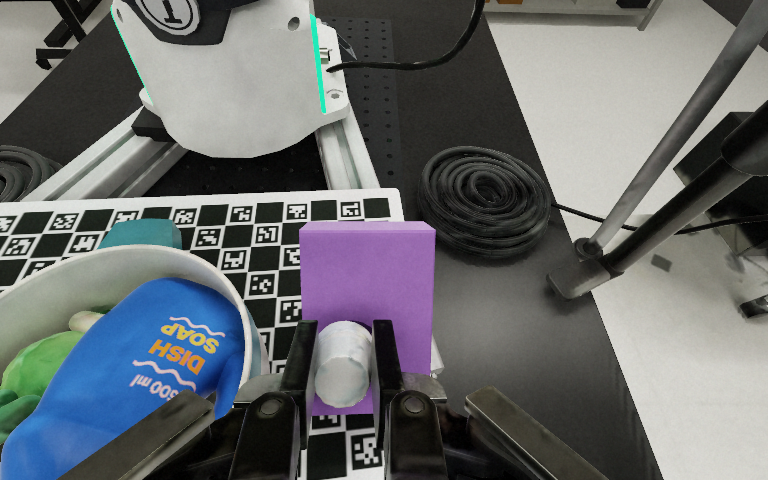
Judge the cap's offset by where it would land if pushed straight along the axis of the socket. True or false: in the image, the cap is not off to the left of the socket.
False
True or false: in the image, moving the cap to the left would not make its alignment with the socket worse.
False
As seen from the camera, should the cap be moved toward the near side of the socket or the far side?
far
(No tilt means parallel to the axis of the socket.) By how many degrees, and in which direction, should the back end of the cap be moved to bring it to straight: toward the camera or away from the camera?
3°, away from the camera
